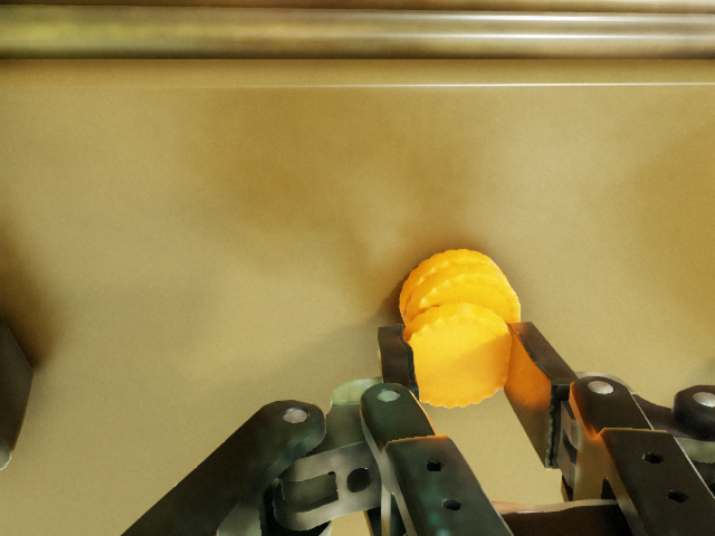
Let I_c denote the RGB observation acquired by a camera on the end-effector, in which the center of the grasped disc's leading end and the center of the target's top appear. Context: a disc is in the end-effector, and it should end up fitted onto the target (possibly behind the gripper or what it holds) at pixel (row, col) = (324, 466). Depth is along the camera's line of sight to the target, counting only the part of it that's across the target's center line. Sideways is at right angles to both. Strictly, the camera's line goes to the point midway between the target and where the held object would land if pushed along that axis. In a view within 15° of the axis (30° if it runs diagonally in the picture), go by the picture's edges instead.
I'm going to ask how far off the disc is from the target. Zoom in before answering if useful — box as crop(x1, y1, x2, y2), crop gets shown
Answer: crop(290, 170, 560, 440)
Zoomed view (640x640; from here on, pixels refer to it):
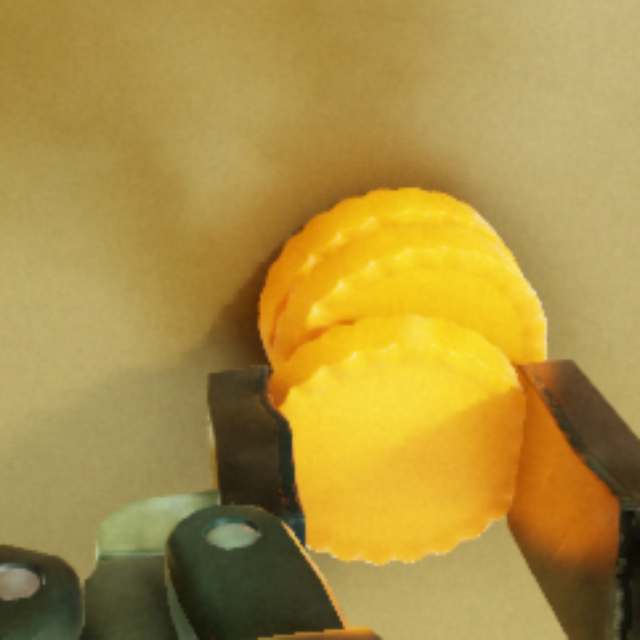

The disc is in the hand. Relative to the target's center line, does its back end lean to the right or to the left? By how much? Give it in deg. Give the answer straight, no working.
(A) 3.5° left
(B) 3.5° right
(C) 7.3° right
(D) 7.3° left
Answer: D

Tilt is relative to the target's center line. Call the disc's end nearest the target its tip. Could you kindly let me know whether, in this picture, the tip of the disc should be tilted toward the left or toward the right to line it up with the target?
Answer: The tip should be tilted toward the left.

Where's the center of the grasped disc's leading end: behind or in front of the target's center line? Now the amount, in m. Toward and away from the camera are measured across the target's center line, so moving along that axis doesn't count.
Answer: behind, 0.0033 m

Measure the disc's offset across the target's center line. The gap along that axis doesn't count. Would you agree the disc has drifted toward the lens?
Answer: No

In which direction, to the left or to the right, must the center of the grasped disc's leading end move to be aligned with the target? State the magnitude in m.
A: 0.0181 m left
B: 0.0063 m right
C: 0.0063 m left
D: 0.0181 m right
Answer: B

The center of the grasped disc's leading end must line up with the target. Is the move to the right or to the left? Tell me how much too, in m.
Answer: right, 0.0063 m

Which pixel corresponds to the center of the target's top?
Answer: (417, 367)

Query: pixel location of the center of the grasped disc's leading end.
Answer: (386, 424)

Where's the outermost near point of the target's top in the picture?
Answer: (366, 266)

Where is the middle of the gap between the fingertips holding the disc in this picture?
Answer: (388, 444)

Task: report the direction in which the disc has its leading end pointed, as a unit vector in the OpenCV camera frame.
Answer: [-0.03, -0.51, 0.86]

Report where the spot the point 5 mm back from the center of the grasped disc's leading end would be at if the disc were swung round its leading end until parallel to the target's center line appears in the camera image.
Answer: (399, 450)

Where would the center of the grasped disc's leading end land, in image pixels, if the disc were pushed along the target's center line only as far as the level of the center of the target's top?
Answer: (380, 411)
